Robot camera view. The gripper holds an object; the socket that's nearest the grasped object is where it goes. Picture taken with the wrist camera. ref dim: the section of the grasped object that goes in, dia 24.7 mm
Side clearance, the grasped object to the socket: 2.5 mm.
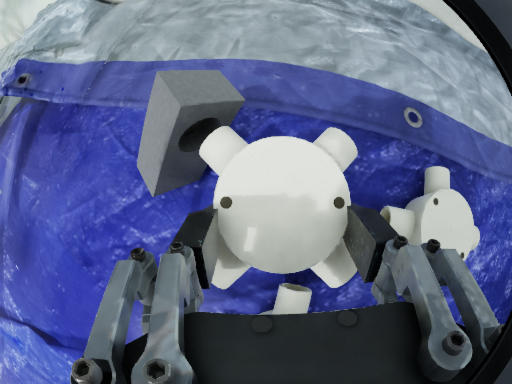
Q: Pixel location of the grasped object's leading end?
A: (214, 141)
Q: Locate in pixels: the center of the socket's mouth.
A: (200, 135)
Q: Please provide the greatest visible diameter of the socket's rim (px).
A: 49 px
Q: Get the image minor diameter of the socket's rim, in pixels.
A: 24 px
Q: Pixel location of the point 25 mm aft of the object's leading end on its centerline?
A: (243, 169)
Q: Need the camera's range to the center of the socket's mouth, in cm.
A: 14.3 cm
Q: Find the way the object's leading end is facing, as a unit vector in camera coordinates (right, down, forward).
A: [-0.70, -0.70, 0.12]
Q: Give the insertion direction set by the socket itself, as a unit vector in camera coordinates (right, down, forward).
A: [-0.58, -0.80, 0.19]
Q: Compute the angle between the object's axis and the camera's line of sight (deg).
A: 67.1°
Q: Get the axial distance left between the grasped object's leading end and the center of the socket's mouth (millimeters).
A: 8.1 mm
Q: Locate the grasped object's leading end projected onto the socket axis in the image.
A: (206, 145)
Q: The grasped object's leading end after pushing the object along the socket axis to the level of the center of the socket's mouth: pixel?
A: (207, 131)
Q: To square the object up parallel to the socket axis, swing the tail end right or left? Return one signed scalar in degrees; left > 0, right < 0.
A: 9.1
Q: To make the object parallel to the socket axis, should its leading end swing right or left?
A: Right
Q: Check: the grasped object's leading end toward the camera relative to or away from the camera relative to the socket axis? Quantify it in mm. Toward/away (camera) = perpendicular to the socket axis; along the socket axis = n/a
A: Away, 1.5 mm
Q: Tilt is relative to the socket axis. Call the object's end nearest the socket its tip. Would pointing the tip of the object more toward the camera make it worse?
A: Yes
